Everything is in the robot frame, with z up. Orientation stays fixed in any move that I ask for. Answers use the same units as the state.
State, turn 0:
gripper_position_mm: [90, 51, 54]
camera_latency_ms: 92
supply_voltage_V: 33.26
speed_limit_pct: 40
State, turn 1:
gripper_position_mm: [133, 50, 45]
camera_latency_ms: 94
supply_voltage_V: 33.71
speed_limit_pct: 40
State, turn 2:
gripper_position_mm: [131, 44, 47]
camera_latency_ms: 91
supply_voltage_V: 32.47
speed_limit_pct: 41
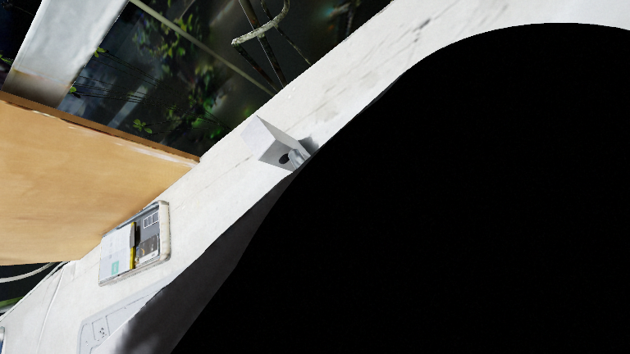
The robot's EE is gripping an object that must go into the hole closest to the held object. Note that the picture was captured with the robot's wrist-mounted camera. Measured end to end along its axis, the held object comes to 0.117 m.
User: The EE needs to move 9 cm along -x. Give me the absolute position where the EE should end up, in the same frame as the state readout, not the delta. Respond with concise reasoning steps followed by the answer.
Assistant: Now at [131, 44, 47]
Move by [-90, 0, 0]
x: 131 - 90 = 41
y: 44 + 0 = 44
z: 47 + 0 = 47
Answer: [41, 44, 47]
